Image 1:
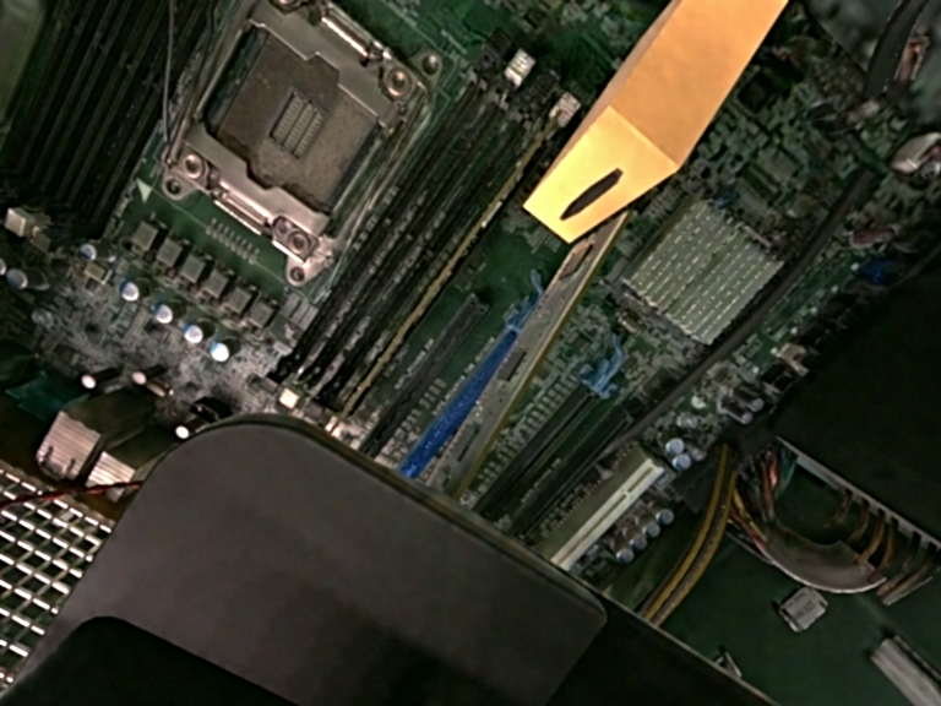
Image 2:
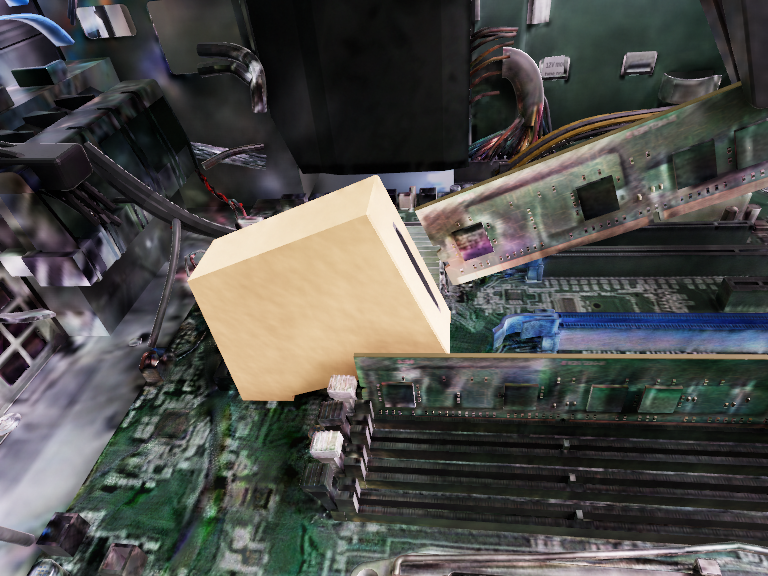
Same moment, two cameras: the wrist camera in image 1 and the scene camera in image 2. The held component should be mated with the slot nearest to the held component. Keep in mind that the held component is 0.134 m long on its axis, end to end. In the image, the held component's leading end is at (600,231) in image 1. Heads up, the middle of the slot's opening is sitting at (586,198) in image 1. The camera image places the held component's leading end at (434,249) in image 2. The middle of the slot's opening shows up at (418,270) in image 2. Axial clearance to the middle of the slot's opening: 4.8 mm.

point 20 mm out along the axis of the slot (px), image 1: (549,253)
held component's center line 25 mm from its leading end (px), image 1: (557,301)
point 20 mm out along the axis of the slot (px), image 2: (483,249)
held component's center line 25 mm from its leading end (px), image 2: (514,220)
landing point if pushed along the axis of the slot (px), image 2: (420,253)
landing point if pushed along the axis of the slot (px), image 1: (608,218)
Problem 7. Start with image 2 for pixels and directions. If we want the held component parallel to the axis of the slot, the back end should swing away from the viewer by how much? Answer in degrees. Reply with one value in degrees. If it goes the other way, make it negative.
-1
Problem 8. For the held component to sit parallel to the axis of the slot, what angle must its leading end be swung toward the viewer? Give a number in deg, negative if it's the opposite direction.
-1
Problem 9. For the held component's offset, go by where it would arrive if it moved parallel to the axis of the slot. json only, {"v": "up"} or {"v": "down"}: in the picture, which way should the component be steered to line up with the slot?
{"v": "down"}
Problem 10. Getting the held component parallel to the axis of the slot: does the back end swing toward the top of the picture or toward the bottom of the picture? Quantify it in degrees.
1° down
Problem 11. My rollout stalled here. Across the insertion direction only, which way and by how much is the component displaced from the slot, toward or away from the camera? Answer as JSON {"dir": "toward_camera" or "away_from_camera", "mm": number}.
{"dir": "away_from_camera", "mm": 7.6}
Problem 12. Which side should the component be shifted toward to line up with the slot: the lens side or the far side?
the lens side
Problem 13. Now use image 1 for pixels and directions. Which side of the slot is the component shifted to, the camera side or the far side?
The far side, 2.3 mm.
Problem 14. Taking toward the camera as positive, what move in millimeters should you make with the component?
2.3 mm
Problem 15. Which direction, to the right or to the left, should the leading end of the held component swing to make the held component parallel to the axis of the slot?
right
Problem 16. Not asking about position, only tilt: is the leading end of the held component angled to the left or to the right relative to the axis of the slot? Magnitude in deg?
2° left
